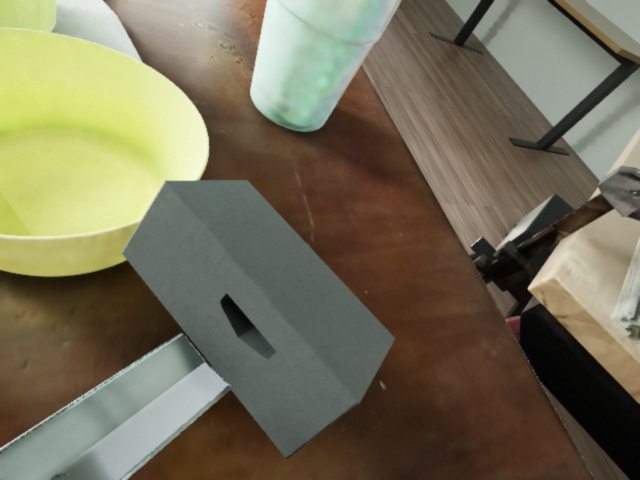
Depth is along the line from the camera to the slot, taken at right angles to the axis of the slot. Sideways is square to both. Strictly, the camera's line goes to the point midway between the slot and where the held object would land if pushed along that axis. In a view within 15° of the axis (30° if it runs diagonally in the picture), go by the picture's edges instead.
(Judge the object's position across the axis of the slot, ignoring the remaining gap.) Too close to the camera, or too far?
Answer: Too far.
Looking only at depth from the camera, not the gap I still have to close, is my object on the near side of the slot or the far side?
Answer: It's on the far side.
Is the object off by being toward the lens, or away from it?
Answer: Away from the lens, 2.5 mm.
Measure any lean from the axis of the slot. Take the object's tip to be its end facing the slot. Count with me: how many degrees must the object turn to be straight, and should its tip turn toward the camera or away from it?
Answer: 11 degrees, toward the camera.
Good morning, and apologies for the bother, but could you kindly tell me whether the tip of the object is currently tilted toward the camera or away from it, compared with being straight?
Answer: Away
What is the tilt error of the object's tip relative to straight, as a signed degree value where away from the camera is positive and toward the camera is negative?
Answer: +11°
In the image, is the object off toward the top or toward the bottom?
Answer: Bottom
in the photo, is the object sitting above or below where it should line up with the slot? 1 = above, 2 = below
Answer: 2
